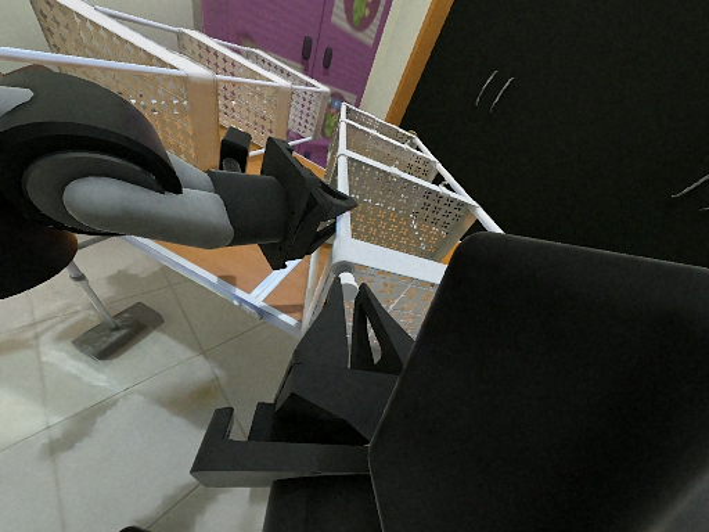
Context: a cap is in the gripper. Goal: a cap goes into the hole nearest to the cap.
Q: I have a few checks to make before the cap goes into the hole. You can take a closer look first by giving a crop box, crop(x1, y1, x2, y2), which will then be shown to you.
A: crop(280, 230, 420, 370)
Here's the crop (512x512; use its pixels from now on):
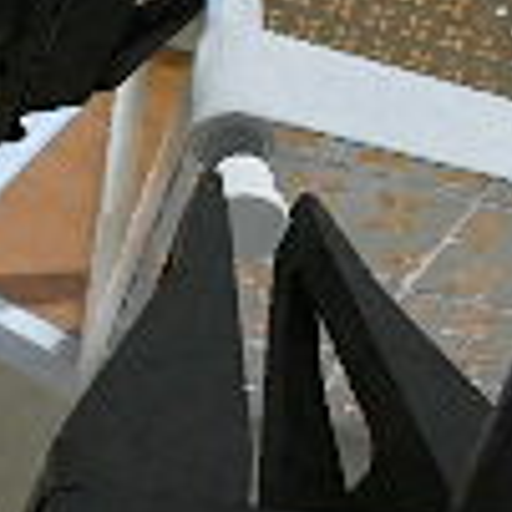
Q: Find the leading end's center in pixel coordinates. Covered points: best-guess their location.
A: (241, 176)
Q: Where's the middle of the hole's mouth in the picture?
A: (233, 146)
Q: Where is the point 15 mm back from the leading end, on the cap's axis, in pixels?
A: (243, 225)
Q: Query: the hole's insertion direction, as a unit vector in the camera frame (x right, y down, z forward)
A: [-0.04, -0.70, 0.72]
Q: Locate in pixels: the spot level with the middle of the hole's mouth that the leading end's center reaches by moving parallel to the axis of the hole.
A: (241, 148)
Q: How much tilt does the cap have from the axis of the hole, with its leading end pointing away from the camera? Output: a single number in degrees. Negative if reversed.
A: 7
